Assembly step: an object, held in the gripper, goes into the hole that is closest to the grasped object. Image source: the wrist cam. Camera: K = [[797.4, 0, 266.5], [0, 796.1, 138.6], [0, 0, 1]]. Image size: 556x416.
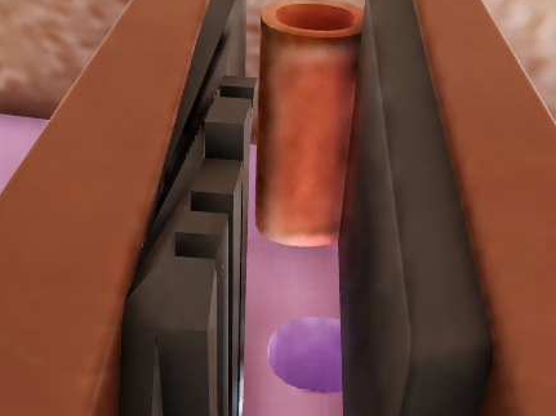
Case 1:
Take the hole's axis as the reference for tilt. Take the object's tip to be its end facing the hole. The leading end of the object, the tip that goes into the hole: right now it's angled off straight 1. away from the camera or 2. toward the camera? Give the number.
2
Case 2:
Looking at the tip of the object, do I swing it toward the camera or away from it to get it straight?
Away
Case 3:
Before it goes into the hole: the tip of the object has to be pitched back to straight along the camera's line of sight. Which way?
Away from the lens
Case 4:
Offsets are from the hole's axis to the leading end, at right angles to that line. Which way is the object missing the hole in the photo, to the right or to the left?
It's missing it to the left.
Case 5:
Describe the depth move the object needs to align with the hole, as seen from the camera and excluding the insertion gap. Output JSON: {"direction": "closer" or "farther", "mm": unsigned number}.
{"direction": "closer", "mm": 5}
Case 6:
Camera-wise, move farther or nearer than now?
Nearer
